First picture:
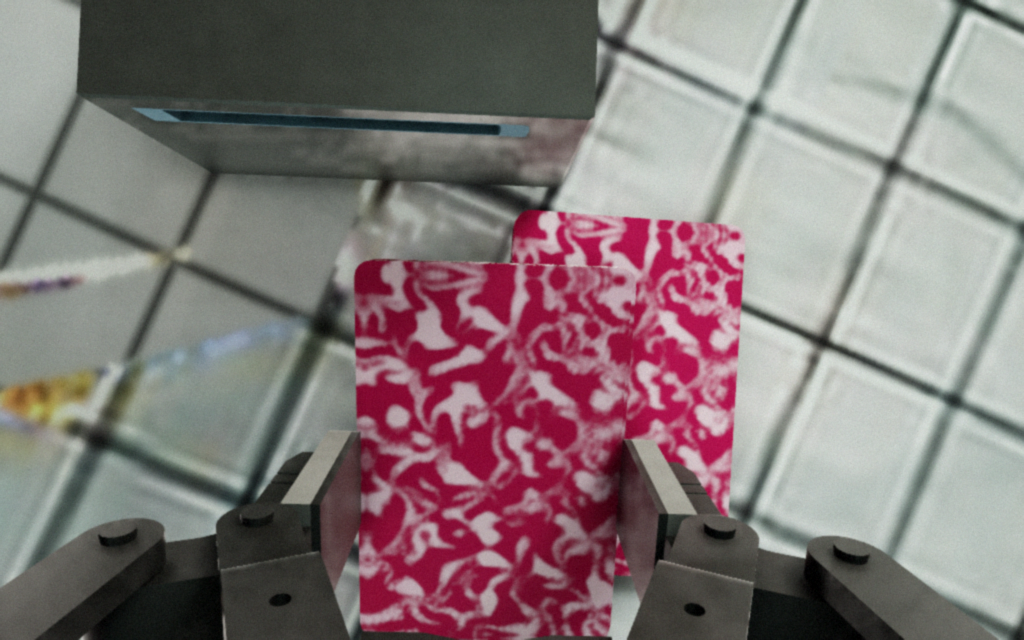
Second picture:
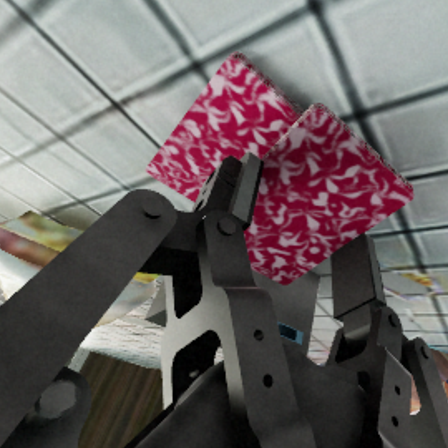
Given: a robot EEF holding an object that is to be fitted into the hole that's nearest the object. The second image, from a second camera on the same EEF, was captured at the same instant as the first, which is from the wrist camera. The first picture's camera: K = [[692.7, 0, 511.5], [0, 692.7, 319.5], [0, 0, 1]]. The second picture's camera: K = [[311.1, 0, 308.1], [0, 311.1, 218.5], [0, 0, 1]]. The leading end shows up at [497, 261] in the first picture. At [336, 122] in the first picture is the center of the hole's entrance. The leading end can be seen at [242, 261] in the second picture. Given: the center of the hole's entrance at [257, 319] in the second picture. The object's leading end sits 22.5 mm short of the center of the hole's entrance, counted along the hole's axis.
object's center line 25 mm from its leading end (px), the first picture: [493, 376]
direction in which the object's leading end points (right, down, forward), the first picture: [0.04, -0.98, -0.22]
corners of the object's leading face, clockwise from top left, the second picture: [195, 233], [284, 279], [284, 286], [193, 240]
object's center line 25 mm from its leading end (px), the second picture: [271, 237]
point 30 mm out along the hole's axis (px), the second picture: [288, 311]
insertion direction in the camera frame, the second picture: [-0.65, 0.36, 0.67]
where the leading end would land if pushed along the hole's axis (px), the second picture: [222, 271]
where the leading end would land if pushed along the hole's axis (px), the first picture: [501, 154]
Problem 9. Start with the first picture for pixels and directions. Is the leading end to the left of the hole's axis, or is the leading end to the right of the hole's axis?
right
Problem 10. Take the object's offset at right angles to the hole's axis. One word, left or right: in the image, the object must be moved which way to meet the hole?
left
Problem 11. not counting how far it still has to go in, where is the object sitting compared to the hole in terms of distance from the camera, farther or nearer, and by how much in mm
farther, 13.5 mm
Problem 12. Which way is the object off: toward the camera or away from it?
Away from the camera, 13.5 mm.
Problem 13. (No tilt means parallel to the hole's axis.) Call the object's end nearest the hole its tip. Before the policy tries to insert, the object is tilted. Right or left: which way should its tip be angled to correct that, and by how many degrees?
Right, 2 degrees
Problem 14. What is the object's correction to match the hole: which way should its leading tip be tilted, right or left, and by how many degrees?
Right, 2 degrees
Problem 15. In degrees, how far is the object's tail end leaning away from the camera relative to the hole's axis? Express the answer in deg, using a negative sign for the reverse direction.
14
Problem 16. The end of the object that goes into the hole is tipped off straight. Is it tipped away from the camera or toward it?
toward
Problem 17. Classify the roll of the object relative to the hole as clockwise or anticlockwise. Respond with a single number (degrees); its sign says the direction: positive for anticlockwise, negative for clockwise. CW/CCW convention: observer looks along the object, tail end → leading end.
0
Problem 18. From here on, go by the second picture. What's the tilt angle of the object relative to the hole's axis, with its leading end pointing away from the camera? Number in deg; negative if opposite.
-9
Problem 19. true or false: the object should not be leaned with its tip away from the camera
false
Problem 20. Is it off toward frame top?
Yes
